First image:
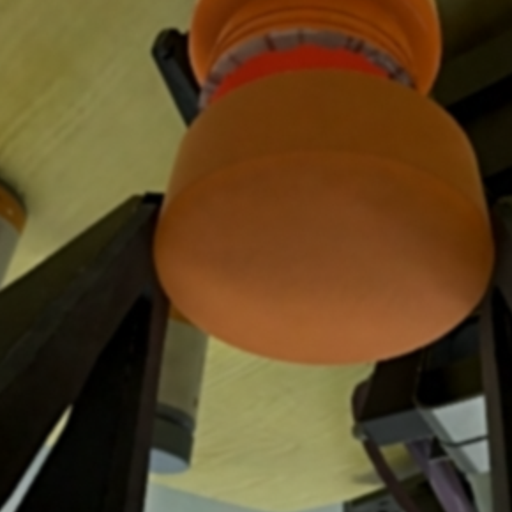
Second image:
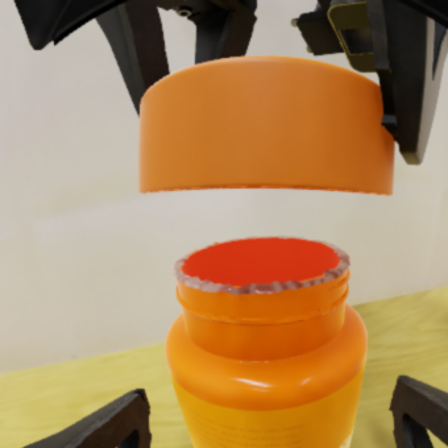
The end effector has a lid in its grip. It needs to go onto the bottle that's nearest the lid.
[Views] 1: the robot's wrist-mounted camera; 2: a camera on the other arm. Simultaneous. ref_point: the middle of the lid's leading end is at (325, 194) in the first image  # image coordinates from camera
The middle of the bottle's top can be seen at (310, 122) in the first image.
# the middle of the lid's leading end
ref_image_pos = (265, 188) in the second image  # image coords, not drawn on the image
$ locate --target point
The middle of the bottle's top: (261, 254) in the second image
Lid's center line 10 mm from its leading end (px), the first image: (324, 240)
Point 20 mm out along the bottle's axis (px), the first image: (304, 209)
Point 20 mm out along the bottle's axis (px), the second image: (257, 165)
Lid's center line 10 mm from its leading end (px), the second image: (266, 140)
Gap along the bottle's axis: 15.3 mm
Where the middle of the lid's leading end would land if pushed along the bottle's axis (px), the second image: (269, 258)
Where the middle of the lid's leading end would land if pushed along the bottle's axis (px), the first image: (327, 129)
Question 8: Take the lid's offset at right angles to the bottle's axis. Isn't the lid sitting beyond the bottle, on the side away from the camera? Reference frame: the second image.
No
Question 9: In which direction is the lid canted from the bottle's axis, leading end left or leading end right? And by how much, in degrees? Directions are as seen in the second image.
3° left
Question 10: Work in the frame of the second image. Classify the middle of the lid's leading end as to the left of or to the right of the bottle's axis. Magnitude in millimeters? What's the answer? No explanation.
1.6 mm right
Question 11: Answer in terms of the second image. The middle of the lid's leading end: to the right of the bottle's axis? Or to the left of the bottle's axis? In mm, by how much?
1.6 mm right
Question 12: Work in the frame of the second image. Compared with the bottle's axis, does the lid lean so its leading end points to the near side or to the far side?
Near side
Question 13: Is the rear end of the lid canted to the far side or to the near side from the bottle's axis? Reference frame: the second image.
Far side
